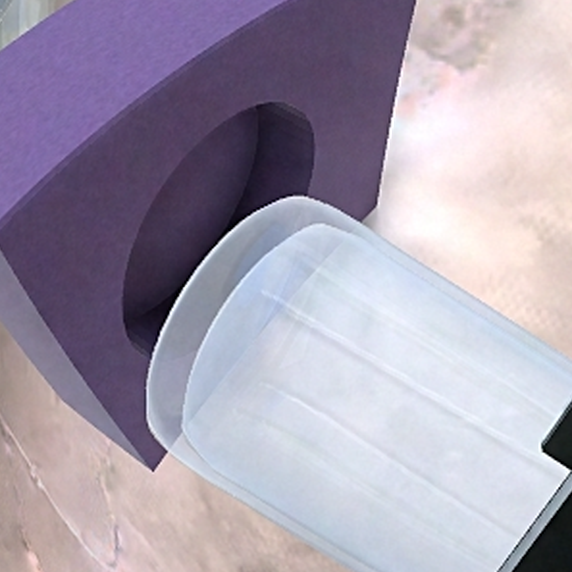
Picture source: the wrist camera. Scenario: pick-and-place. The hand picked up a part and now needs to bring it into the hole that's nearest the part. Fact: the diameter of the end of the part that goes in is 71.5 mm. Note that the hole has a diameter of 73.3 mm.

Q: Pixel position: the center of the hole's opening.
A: (226, 235)
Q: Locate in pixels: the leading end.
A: (228, 315)
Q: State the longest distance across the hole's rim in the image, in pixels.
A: 292 px
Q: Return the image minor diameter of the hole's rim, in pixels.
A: 135 px
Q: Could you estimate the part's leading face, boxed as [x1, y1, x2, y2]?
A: [141, 195, 306, 429]
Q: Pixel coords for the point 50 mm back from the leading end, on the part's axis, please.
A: (393, 422)
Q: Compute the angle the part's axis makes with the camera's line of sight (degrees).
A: 69 deg
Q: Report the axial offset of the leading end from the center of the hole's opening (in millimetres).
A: 13.8 mm
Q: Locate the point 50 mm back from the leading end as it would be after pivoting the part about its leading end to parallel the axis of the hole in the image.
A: (392, 419)
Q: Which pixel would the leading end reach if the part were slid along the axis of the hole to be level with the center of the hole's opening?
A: (189, 289)
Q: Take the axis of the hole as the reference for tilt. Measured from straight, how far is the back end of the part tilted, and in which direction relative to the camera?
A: 4°, away from the camera
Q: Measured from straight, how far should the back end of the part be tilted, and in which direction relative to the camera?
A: 4°, toward the camera
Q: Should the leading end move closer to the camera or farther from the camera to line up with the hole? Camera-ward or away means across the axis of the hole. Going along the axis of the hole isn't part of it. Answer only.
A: Farther
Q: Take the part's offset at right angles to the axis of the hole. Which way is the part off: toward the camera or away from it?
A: Toward the camera, 1.7 mm.
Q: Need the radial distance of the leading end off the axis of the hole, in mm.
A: 16.4 mm
